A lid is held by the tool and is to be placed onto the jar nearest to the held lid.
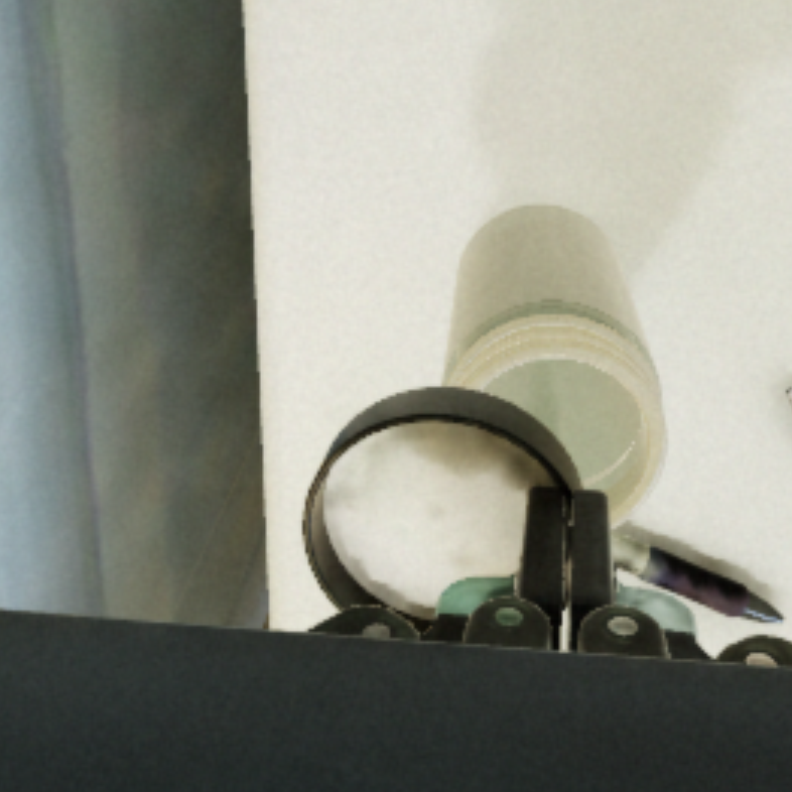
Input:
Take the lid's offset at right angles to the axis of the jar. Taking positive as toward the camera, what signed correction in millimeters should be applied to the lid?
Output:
+8.2 mm

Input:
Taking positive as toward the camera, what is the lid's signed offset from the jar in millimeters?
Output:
-8.2 mm

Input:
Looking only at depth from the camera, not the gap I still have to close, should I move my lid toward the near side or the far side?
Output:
Toward the near side.

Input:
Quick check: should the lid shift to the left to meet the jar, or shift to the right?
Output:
It should shift to the right.

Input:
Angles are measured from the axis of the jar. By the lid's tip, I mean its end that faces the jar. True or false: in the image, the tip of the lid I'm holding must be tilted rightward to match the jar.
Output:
False

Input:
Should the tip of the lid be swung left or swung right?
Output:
It should be swung left.
